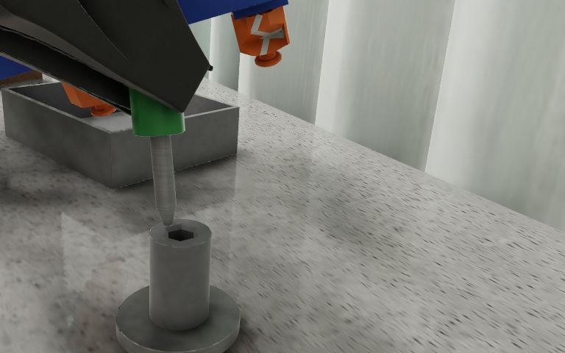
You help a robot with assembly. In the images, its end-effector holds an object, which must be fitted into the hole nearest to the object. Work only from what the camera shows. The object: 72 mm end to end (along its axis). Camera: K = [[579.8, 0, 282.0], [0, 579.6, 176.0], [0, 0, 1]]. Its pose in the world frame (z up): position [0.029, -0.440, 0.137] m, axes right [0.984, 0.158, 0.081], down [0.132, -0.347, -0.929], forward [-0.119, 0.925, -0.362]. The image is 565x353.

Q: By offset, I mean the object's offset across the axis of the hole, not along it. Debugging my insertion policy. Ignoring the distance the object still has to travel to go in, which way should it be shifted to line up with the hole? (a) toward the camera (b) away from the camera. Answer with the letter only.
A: b
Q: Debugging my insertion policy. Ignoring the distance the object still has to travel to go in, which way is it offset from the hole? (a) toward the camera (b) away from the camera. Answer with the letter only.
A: a
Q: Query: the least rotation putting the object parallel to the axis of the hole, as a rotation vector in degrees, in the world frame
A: [9, 9, 0]
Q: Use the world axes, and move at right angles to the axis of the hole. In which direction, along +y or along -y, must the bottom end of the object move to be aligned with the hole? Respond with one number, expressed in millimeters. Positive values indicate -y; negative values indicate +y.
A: -3.9
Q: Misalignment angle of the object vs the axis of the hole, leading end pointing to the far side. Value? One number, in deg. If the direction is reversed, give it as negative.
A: -12
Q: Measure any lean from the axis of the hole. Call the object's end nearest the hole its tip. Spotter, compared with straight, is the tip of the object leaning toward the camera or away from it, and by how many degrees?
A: Toward the camera, 12°
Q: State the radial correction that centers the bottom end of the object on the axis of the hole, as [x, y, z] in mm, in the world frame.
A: [3.4, 3.9, 0.0]
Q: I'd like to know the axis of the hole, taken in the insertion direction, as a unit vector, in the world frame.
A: [0.00, 0.00, -1.00]
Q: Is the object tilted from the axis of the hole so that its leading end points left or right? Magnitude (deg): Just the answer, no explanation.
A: right, 6°
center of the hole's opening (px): (180, 232)
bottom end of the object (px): (168, 225)
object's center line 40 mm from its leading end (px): (157, 109)
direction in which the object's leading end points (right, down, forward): [0.05, 0.98, 0.19]
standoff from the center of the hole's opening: 4.2 mm
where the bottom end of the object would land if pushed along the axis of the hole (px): (167, 235)
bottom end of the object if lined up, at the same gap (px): (180, 221)
